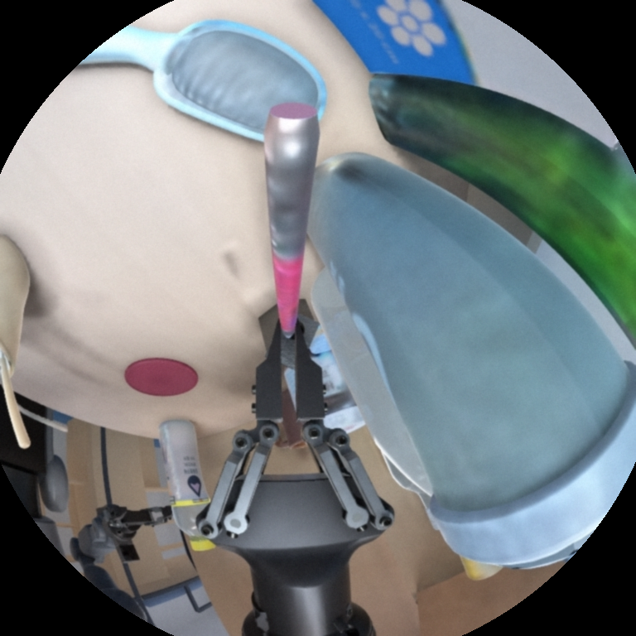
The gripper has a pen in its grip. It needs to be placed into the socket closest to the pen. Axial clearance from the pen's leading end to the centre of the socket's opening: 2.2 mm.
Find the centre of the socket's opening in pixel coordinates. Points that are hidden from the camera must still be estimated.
[294, 329]
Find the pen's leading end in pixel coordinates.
[288, 335]
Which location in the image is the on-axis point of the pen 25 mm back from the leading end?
[288, 325]
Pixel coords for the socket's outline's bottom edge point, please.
[294, 339]
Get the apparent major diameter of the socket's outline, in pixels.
20
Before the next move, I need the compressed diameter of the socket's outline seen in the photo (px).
19
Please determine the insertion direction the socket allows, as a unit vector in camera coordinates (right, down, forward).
[-0.10, 0.14, 0.99]
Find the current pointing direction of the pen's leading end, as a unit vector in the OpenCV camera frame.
[-0.11, 0.30, 0.95]
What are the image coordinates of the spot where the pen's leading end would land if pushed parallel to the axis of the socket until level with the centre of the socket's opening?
[288, 335]
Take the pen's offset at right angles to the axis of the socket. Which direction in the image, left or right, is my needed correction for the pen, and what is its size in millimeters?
Right, 5 mm
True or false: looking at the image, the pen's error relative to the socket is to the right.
False
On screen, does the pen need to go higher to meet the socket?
Yes
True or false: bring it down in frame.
False
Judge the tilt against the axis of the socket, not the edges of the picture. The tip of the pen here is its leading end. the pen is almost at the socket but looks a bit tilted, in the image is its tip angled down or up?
its tip is angled down.
